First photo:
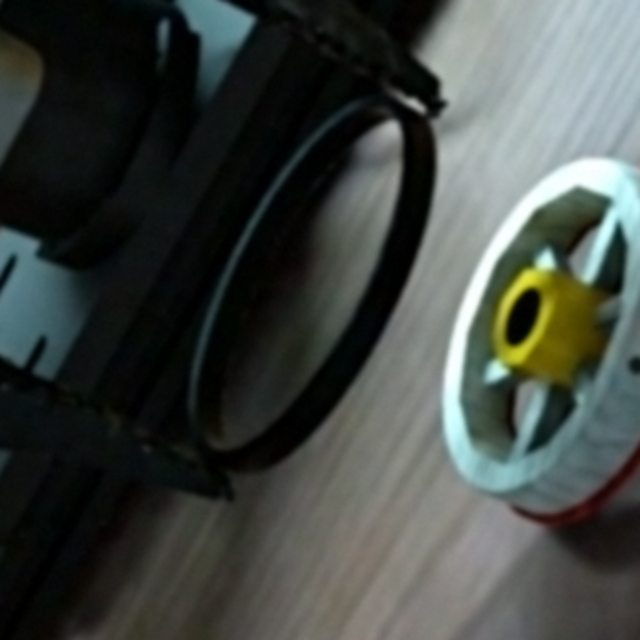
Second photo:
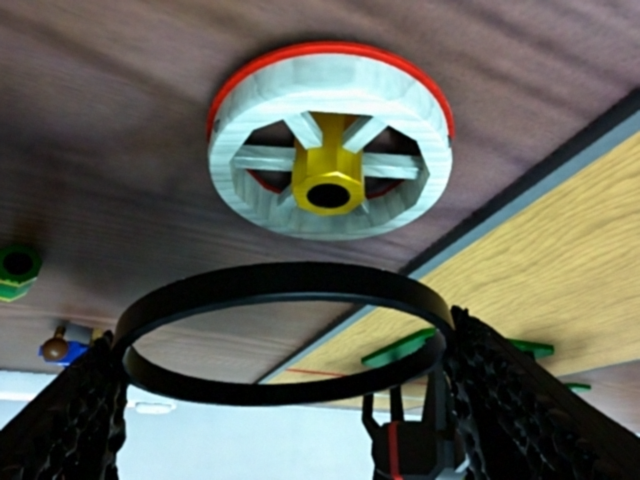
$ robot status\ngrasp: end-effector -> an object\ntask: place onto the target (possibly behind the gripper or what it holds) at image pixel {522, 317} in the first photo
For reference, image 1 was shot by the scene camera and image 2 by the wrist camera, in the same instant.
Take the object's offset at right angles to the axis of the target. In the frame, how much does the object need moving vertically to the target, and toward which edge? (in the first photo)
8.2 mm, toward the top edge

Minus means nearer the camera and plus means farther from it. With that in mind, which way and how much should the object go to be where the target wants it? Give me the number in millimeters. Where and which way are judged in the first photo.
+1.6 mm

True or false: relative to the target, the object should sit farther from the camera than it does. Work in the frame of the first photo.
True

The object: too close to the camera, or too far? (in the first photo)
Too close

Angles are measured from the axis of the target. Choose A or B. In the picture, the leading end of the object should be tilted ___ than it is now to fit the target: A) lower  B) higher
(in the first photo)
B

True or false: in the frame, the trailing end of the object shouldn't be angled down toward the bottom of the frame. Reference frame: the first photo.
False

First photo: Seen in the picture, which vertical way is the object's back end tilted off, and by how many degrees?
Up, 5°

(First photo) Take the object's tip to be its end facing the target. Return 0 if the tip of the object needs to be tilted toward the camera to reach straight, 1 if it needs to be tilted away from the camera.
1
